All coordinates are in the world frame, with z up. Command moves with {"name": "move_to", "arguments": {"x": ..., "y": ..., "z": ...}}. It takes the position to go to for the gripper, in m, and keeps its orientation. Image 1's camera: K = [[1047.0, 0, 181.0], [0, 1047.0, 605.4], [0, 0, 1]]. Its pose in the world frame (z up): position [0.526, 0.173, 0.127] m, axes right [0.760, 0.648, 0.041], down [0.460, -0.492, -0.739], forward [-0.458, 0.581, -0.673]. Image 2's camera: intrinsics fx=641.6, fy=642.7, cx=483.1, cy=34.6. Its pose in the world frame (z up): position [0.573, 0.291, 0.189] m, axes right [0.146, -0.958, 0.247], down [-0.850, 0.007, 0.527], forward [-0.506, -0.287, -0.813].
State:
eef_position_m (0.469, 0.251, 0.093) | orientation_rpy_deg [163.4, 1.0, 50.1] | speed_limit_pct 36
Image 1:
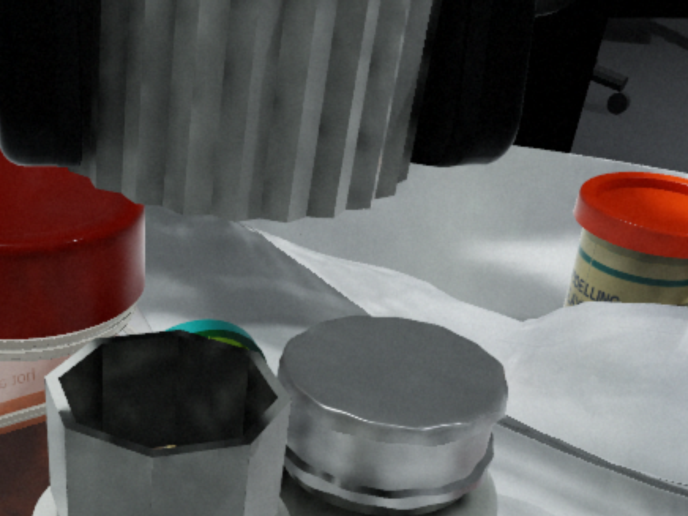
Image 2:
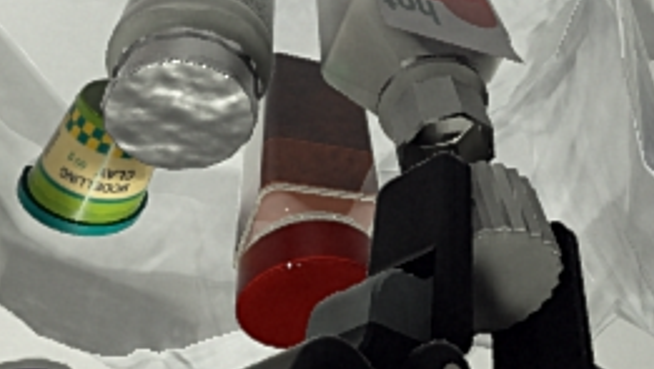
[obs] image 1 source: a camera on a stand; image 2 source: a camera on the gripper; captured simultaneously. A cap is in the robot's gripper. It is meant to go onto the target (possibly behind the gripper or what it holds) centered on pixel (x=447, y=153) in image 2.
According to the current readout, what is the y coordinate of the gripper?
0.251 m
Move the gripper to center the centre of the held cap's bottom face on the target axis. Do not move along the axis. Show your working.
Now at (0.469, 0.251, 0.093)
Move by (-0.005, -0.002, 0.000)
x: 0.469 - 0.005 = 0.464
y: 0.251 - 0.002 = 0.249
z: 0.093 + 0.000 = 0.093
Answer: {"name": "move_to", "arguments": {"x": 0.464, "y": 0.249, "z": 0.093}}
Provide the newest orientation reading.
[163.4, 1.0, 50.1]
